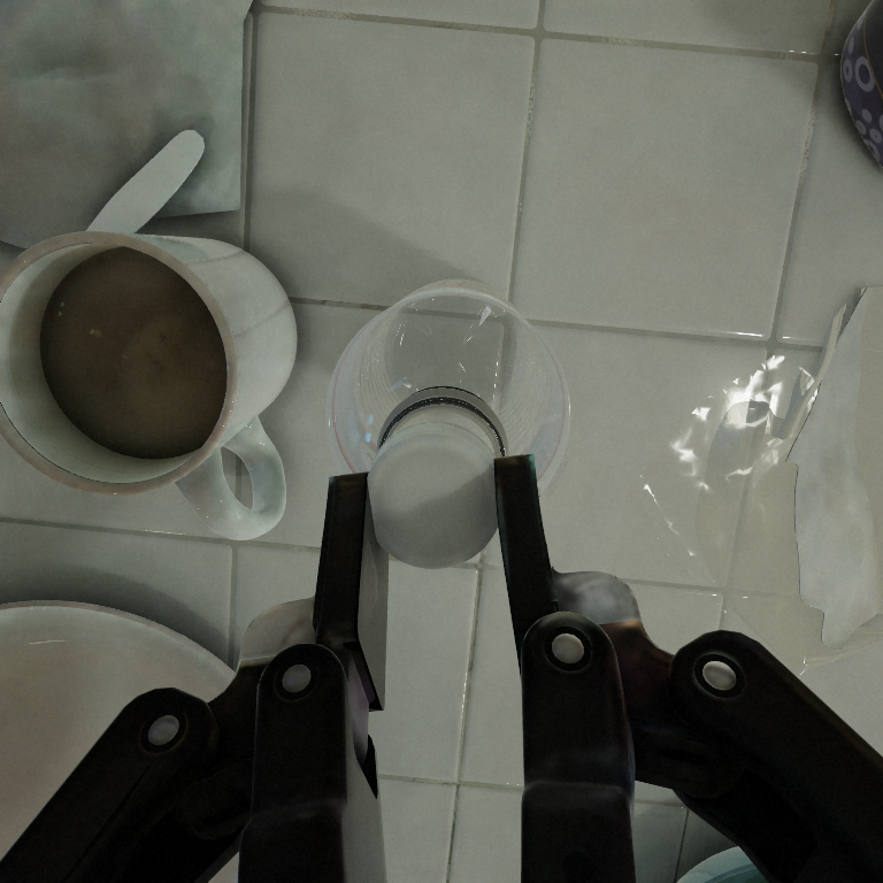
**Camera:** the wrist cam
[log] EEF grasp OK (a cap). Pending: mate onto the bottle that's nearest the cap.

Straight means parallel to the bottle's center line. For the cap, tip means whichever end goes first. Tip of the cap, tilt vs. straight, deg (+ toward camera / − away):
-2°

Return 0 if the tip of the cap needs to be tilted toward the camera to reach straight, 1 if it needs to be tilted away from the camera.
0

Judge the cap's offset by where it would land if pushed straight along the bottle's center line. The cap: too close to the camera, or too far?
Too far

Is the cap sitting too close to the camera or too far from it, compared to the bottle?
Too far

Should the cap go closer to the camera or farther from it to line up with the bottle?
Closer
